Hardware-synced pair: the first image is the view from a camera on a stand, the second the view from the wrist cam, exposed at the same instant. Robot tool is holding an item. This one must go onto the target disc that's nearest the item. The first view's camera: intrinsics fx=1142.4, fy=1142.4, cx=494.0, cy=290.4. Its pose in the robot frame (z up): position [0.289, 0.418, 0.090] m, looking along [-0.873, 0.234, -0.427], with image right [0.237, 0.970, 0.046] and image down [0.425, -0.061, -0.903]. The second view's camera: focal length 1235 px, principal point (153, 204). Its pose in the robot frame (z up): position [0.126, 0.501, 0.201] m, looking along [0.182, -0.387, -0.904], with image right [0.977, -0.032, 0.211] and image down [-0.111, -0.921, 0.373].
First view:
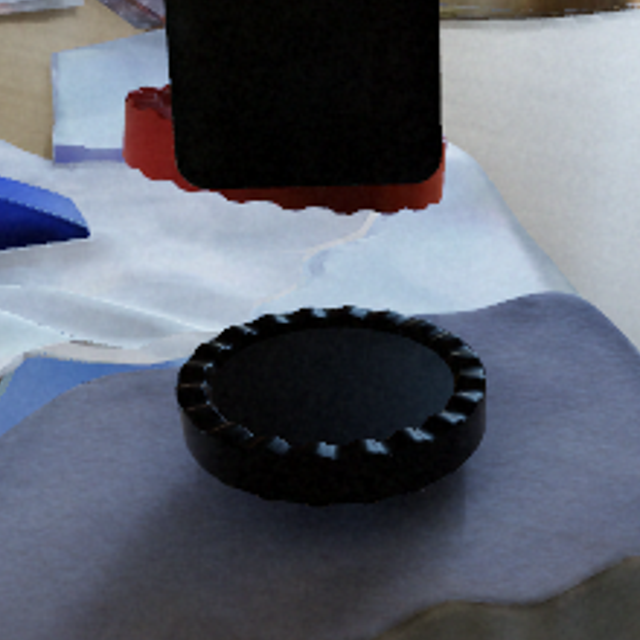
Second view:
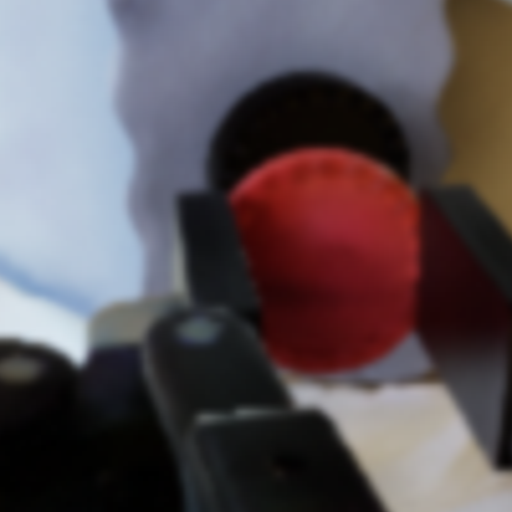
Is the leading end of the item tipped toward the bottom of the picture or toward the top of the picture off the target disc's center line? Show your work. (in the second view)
Leading end at (320, 255)
10 mm back along its center line: (335, 276)
If it were straight, that would be at (345, 286)
The difference has a component of 10.2 px toward the top of the picture
At about 6.73 px/mm, that's 10.2 / 6.73 = 1.5 mm
Its tail end leans asin(1.5 / 10) = 9° that way, so its leading end points toward the bottom of the picture
=> Down

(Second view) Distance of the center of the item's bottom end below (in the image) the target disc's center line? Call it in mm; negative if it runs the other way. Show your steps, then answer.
Leading end at (320, 255), target disc at (316, 179)
Gap along the axis ≈ 19.0 mm
Pushed straight on, it lands at (279, 205)
Its miss has a component of 22.9 px toward the bottom of the picture
Scale that way ≈ 5.98 px/mm
Offset = 22.9 / 5.98 = 3.8 mm
=> 3.8

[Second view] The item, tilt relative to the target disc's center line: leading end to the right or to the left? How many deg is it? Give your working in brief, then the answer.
Leading end at (320, 255)
10 mm back along its center line: (335, 276)
If it were straight, that would be at (345, 286)
The difference has a component of 10.4 px to the left
At about 7.1 px/mm, that's 10.4 / 7.1 = 1.5 mm
Its tail end leans asin(1.5 / 10) = 9° that way, so its leading end points to the right
=> 9° right

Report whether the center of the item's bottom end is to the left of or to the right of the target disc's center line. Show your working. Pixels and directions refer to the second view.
Leading end at (320, 255), target disc at (316, 179)
Gap along the axis ≈ 19.0 mm
Pushed straight on, it lands at (279, 205)
Its miss has a component of 35.1 px to the left
Scale that way ≈ 6.16 px/mm
Offset = 35.1 / 6.16 = 5.7 mm
=> Left
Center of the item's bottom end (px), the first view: (287, 176)
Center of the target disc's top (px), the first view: (333, 370)
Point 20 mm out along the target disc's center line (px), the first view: (330, 186)
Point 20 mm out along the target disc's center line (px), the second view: (362, 230)
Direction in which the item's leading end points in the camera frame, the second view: [-0.06, -0.24, 0.97]
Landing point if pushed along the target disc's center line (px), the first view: (292, 346)
